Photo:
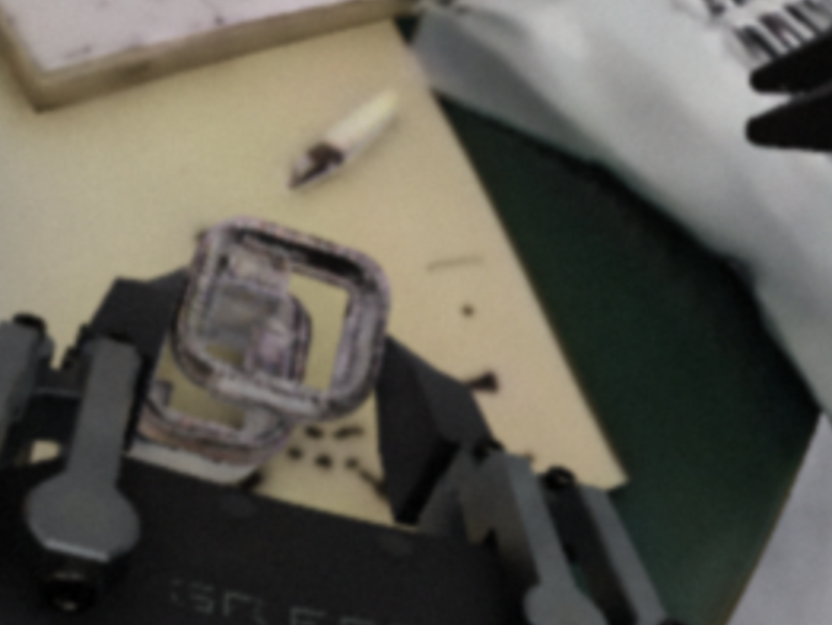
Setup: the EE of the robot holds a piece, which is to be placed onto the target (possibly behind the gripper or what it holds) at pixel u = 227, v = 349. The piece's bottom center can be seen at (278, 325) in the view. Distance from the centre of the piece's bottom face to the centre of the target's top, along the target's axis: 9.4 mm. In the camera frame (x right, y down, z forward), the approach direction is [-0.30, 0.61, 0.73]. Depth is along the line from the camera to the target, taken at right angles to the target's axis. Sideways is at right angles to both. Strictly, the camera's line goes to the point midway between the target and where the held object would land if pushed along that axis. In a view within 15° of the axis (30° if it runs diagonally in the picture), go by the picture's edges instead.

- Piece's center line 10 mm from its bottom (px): (288, 310)
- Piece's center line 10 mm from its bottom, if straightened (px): (290, 303)
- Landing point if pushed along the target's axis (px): (268, 343)

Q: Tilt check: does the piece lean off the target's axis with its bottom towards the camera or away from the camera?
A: Away

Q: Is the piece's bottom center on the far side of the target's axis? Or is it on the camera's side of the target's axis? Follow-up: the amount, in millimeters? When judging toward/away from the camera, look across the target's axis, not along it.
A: 7.1 mm to the far side

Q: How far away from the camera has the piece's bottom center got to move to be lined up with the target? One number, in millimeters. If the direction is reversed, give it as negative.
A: -7.1
